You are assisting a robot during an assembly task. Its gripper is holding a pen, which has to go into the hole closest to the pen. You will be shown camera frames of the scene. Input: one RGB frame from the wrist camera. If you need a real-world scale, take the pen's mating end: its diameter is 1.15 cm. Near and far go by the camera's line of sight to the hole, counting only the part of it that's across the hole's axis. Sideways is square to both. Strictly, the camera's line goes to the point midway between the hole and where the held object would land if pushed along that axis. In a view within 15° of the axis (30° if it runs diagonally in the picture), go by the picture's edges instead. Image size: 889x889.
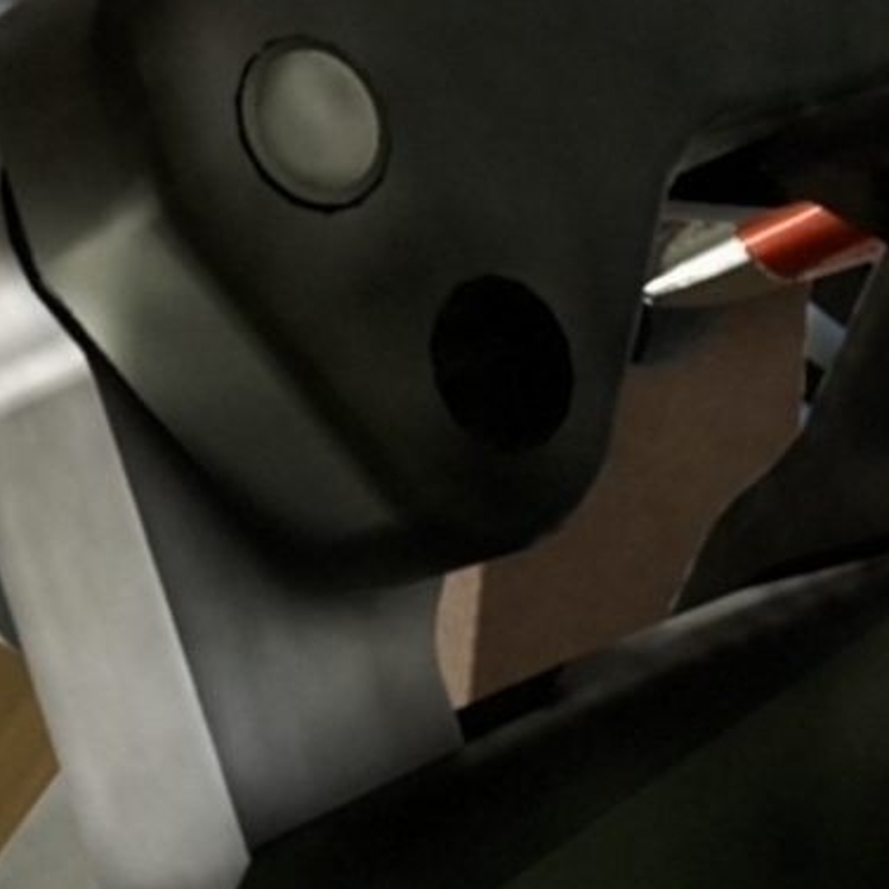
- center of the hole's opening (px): [645, 288]
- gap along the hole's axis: 3.7 mm
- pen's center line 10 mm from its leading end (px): [731, 243]
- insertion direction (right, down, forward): [-0.31, 0.23, 0.92]
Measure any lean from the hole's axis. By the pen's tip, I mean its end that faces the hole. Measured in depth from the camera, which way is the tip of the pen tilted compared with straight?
Toward the camera
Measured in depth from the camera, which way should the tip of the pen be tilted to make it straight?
Away from the camera
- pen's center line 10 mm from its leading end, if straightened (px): [683, 267]
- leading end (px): [650, 284]
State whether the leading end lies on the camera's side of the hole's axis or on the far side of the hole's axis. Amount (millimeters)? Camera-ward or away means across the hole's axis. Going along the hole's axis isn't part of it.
camera's side, 0.6 mm
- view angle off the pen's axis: 47 degrees
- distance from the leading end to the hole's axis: 0.6 mm
